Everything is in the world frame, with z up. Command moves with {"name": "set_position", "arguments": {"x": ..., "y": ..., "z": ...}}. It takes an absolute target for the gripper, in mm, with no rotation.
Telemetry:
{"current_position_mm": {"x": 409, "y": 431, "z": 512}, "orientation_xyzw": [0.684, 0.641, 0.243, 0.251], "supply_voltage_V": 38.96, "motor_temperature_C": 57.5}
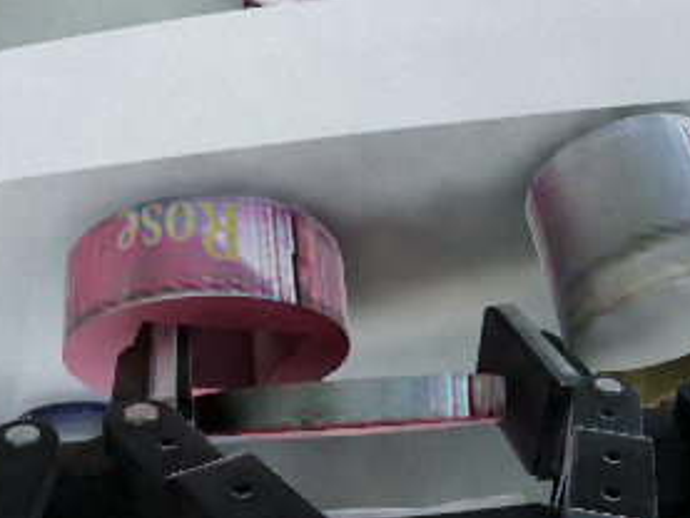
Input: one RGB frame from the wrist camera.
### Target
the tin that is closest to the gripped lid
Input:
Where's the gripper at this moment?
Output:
{"x": 409, "y": 431, "z": 512}
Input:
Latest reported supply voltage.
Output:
38.96 V
